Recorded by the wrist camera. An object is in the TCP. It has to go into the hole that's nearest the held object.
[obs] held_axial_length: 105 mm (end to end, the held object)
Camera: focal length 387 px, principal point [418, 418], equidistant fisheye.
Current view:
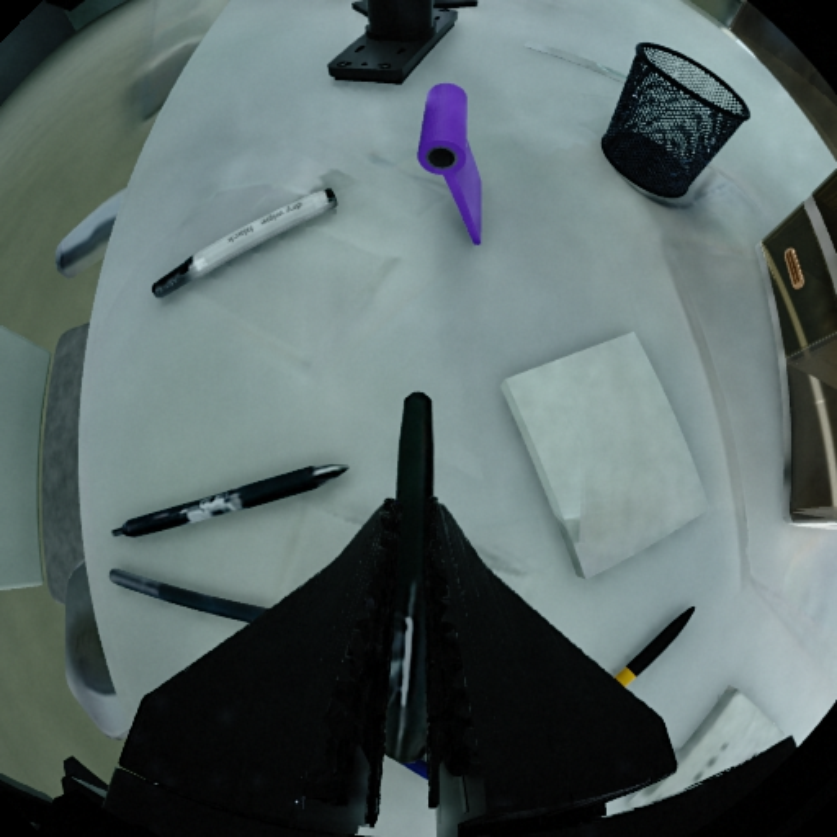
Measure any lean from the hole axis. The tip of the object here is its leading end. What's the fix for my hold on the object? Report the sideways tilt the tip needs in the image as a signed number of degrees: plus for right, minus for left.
3°

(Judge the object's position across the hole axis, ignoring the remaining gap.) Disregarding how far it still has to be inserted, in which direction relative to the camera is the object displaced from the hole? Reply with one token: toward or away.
toward

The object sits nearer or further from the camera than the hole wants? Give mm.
Nearer, 3.2 mm.

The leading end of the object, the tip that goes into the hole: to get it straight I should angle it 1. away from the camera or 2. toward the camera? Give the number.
2

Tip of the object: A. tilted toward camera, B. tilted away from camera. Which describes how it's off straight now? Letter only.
B

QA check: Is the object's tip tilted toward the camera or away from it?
The tip is tilted 9° away from the camera.
